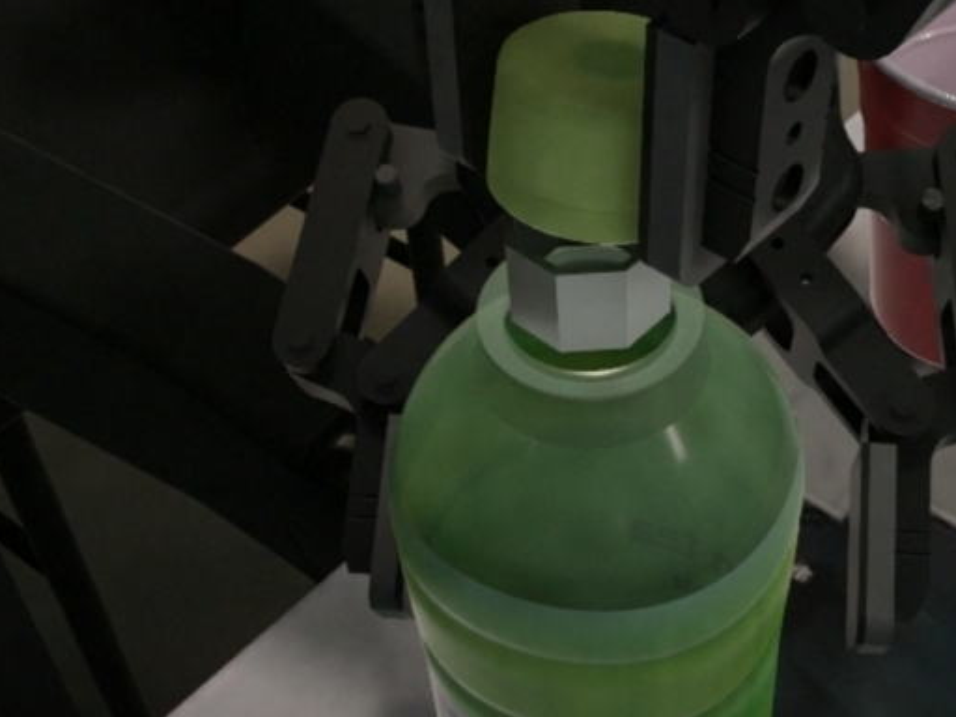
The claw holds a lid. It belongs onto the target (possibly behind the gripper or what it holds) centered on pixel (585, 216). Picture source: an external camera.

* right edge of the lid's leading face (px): (707, 188)
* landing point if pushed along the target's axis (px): (598, 222)
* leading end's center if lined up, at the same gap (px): (584, 174)
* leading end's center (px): (597, 181)
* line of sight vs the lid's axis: 58°
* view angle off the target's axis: 48°
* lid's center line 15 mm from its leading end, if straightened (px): (594, 90)
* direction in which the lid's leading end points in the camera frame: [-0.09, 0.80, 0.60]
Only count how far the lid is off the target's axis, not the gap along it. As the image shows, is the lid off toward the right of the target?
Yes
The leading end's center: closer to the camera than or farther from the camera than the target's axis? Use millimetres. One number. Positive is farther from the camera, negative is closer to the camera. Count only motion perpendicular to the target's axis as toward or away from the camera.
-1
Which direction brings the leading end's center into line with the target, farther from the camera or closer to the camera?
farther
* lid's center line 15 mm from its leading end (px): (609, 80)
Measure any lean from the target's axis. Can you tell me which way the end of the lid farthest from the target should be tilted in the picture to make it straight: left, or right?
Left
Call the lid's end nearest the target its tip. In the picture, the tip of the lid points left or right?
left
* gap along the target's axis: 7 mm
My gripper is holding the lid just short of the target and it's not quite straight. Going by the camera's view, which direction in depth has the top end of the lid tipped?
Away from the camera
